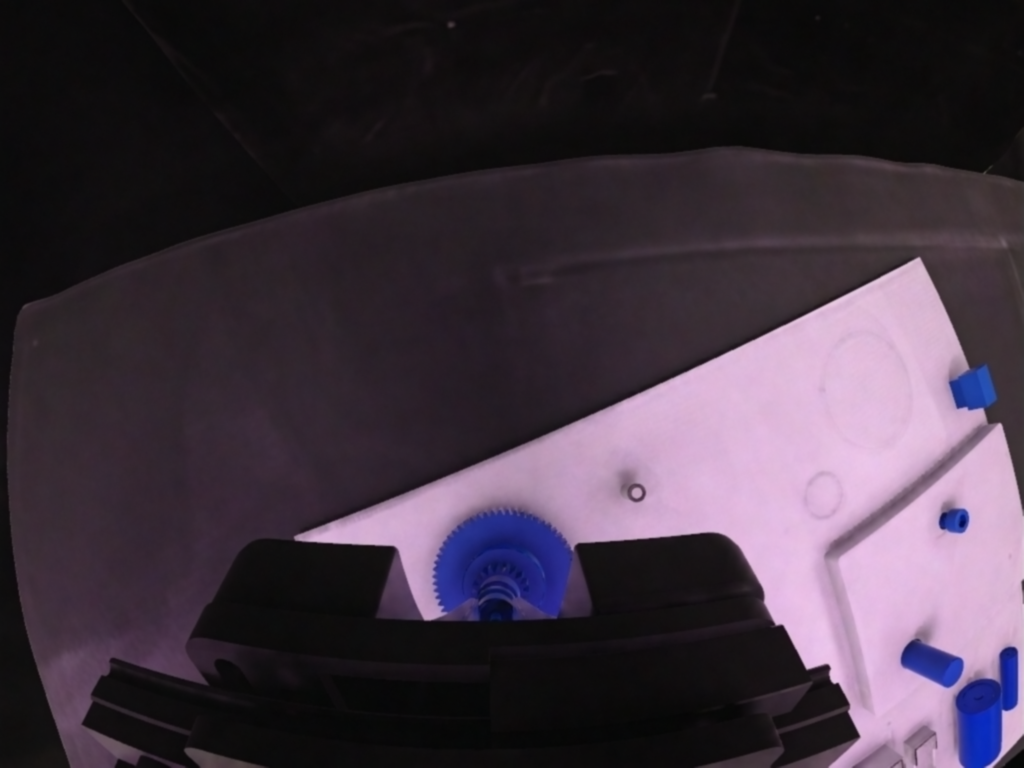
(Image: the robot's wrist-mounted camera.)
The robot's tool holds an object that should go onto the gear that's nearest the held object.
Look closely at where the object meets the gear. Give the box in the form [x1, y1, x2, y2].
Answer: [460, 570, 560, 670]
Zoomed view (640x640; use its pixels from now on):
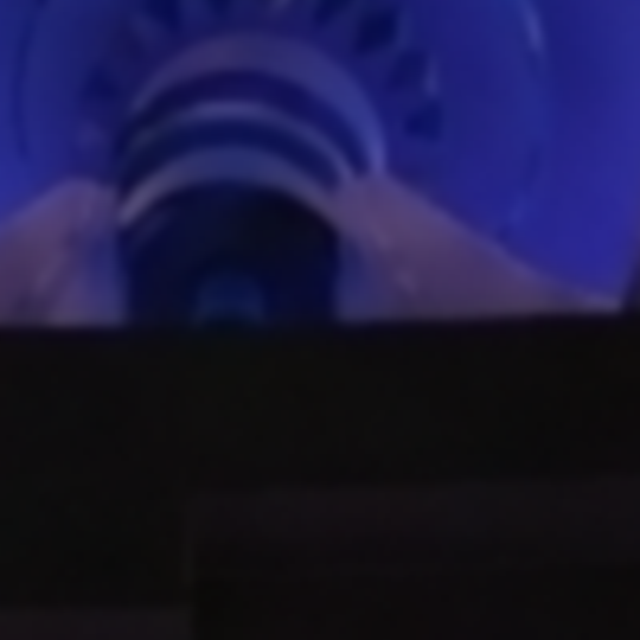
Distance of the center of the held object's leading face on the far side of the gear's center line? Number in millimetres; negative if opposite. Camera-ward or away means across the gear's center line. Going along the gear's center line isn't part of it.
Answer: 0.9
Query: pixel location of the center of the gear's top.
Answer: [239, 201]
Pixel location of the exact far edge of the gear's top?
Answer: [199, 322]
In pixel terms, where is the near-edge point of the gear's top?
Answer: [278, 77]
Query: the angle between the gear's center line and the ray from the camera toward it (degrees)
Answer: 16 deg
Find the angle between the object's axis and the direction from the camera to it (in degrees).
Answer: 17 deg
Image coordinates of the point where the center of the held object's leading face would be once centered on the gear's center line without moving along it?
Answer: [236, 208]
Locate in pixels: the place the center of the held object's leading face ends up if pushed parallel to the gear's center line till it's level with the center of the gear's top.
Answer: [233, 215]
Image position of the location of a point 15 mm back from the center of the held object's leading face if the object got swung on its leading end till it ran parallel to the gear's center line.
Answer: [206, 301]
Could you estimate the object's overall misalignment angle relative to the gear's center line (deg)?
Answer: 5 deg
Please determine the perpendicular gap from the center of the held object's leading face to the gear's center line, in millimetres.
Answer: 0.9 mm
